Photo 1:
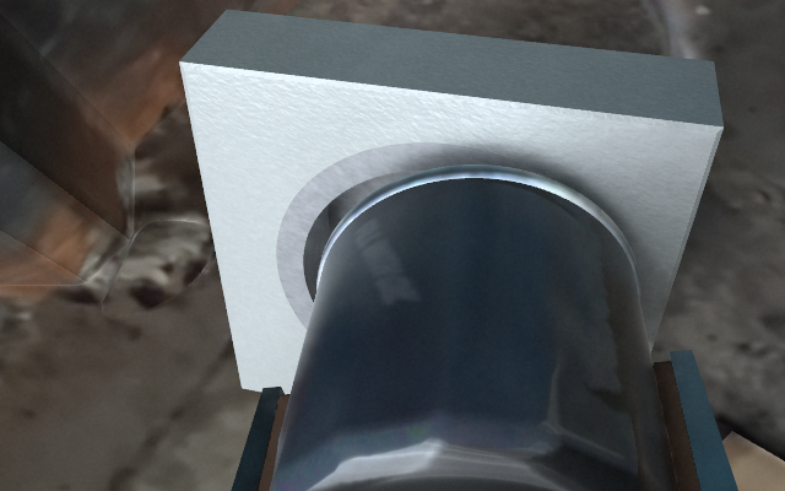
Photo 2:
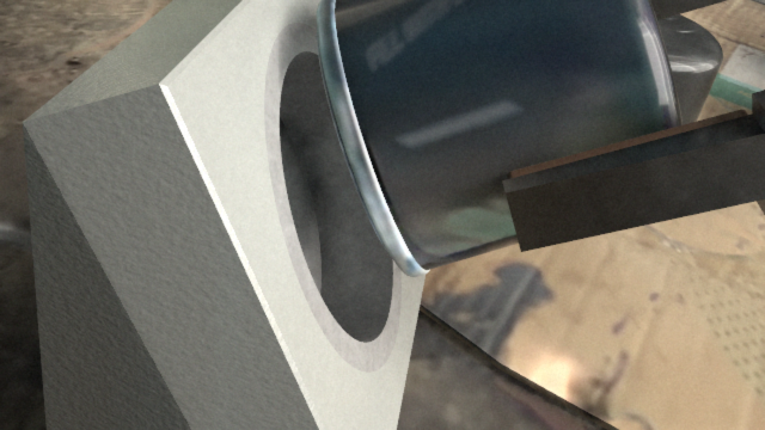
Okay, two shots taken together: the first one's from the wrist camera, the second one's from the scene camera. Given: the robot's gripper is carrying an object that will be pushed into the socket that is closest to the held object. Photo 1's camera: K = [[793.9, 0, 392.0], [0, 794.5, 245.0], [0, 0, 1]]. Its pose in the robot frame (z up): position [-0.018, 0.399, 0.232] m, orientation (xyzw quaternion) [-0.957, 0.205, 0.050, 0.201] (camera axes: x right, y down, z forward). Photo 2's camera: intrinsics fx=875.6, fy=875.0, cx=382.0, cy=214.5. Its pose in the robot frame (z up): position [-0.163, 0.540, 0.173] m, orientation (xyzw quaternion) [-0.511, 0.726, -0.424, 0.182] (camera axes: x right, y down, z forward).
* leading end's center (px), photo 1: (475, 291)
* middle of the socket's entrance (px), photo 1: (444, 292)
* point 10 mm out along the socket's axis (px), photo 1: (436, 323)
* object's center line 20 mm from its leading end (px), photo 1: (473, 359)
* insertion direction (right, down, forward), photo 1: [0.23, -0.64, 0.74]
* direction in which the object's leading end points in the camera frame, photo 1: [0.10, -0.63, 0.77]
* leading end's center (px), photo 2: (365, 140)
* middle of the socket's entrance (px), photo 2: (343, 196)
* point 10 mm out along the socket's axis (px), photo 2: (384, 186)
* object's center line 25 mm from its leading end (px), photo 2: (468, 107)
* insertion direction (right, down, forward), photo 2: [-0.94, 0.20, 0.28]
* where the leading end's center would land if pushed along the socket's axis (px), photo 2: (337, 147)
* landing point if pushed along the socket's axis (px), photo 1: (480, 268)
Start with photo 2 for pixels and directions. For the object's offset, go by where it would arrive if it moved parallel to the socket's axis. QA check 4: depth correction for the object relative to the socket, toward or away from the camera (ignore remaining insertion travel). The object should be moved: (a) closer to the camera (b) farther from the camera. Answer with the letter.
a
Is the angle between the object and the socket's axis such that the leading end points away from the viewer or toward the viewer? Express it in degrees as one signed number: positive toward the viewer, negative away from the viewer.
6
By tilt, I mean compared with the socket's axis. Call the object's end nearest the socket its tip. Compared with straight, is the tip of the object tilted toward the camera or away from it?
The tip is tilted 6° toward the camera.
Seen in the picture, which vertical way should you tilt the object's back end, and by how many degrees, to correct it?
Down, 4°
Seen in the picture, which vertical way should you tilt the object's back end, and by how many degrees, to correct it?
Down, 4°
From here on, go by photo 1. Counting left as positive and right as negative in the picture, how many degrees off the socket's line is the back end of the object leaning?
-7°
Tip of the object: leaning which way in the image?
Left
